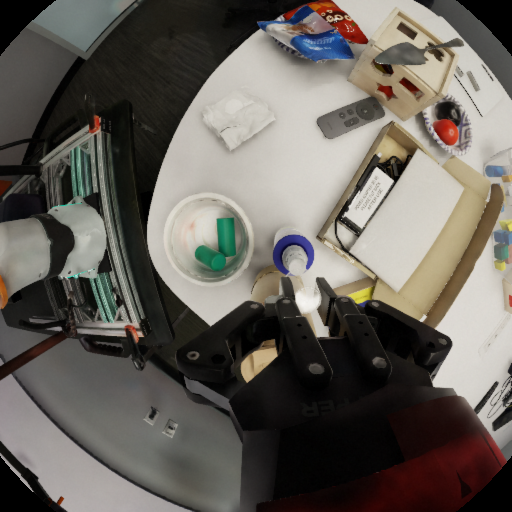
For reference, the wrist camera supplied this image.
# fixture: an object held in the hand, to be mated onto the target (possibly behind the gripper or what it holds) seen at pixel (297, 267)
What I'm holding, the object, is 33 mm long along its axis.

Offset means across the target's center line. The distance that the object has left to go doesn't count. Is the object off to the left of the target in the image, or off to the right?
It's off to the left.
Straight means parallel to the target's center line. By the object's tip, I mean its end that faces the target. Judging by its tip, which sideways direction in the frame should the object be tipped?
Right
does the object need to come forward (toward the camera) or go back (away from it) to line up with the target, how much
forward, 4.5 mm
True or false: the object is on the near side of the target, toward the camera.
False
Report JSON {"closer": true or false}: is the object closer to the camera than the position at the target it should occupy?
{"closer": false}
